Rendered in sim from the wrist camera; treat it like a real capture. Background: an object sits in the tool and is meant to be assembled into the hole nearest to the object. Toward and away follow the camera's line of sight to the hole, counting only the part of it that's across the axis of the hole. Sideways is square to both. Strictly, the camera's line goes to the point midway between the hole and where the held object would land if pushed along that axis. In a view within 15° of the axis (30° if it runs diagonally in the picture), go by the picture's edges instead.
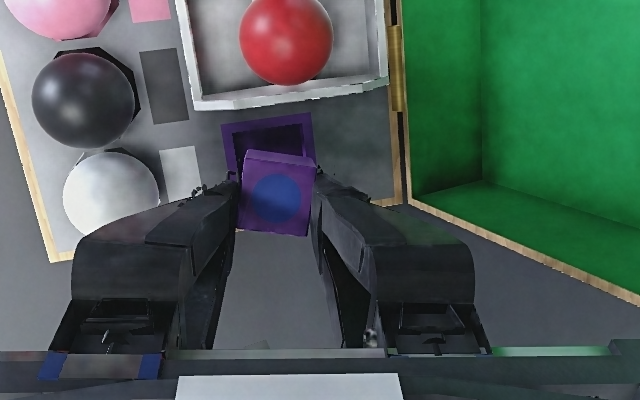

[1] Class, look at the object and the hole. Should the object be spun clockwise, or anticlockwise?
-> anticlockwise
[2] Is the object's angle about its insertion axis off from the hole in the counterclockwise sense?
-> No.
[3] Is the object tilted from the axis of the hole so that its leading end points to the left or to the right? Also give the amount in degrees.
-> 4 degrees right
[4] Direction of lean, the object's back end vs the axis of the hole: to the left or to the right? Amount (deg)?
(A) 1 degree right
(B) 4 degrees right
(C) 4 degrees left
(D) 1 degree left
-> C
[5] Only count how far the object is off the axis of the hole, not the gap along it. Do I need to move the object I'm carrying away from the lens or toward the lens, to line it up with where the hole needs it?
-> I need to move it toward the lens.
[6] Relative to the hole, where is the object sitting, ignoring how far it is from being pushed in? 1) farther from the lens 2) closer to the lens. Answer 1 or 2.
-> 1
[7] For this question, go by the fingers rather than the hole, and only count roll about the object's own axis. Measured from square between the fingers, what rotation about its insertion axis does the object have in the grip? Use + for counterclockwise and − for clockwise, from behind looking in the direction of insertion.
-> -7°
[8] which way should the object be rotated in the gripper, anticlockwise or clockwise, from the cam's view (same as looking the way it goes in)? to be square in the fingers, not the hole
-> anticlockwise
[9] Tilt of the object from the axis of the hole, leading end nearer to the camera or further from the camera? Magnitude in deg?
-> 7 degrees further
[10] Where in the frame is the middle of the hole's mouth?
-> [272, 162]
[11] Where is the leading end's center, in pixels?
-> [275, 185]
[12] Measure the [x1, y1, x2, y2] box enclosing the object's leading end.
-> [239, 148, 312, 220]
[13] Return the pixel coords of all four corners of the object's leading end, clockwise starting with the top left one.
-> [247, 148], [312, 157], [303, 220], [239, 212]
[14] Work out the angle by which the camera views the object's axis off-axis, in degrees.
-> 11
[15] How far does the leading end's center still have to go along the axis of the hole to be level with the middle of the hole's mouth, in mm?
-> Can't tell exactly from nearly end-on: roughly 0 to 21 mm. A look from the side would settle it.
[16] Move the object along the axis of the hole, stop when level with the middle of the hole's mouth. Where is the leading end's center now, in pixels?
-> [271, 175]
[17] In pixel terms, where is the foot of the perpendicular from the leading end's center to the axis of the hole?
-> [276, 171]
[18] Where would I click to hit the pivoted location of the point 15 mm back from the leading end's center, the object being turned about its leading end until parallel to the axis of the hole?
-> [281, 197]
